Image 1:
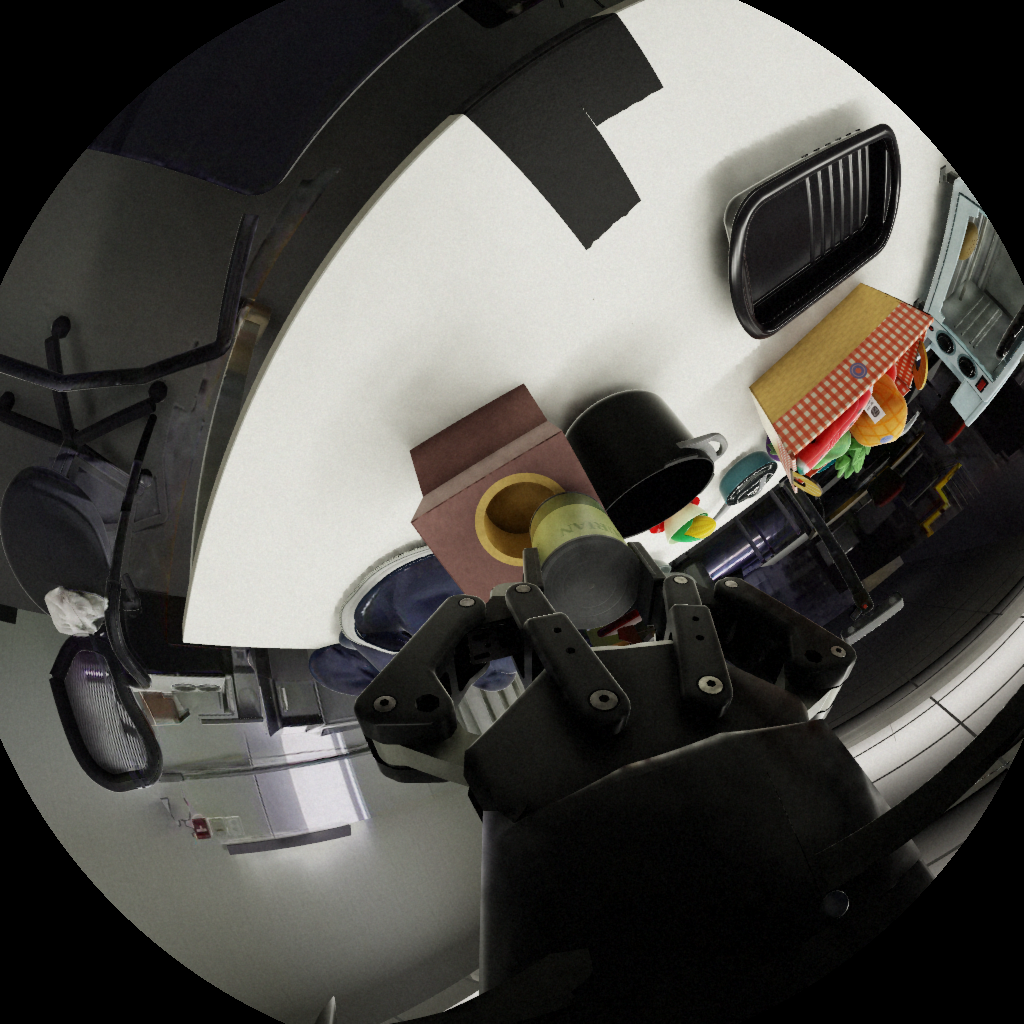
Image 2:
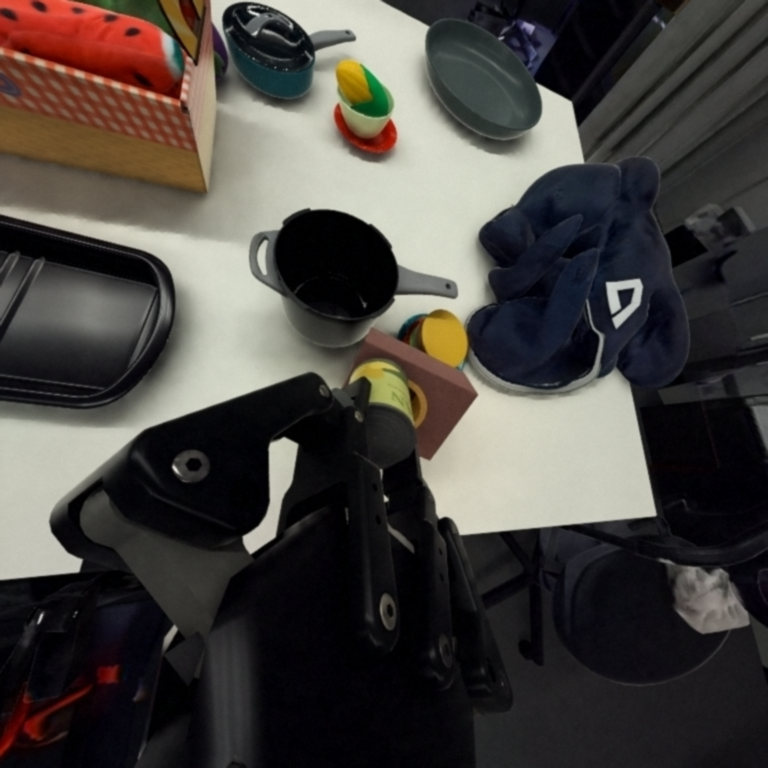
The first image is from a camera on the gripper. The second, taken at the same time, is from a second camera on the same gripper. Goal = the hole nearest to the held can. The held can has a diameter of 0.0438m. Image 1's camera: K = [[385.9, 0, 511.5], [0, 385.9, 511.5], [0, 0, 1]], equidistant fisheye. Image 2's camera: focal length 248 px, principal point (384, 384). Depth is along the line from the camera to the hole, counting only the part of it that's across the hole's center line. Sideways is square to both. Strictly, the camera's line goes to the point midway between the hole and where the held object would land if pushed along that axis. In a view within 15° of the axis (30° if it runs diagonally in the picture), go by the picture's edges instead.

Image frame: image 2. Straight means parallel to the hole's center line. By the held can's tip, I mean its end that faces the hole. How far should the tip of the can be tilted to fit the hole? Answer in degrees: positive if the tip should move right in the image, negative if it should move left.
+2°
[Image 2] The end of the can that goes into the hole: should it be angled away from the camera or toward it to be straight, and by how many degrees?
Away from the camera, 3°
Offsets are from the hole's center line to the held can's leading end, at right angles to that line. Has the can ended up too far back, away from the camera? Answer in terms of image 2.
No
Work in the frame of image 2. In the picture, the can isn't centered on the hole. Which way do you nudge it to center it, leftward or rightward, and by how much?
Rightward, 11.9 mm
